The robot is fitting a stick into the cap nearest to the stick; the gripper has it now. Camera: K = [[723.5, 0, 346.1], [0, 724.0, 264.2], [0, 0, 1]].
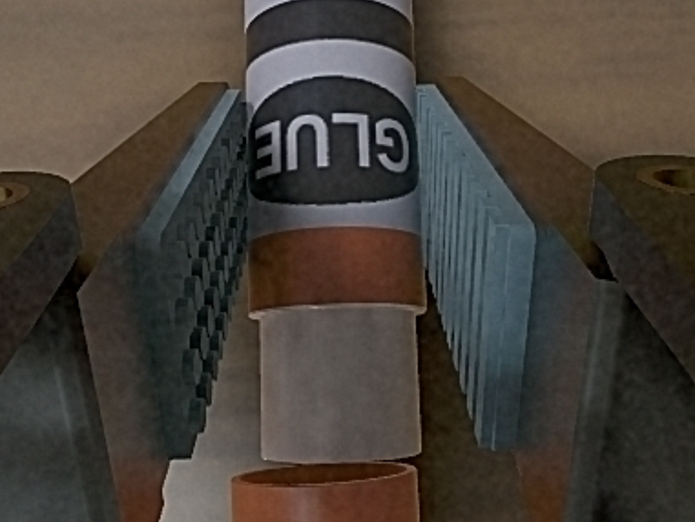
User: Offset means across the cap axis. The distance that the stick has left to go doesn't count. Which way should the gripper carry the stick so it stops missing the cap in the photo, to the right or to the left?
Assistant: It should carry it to the left.
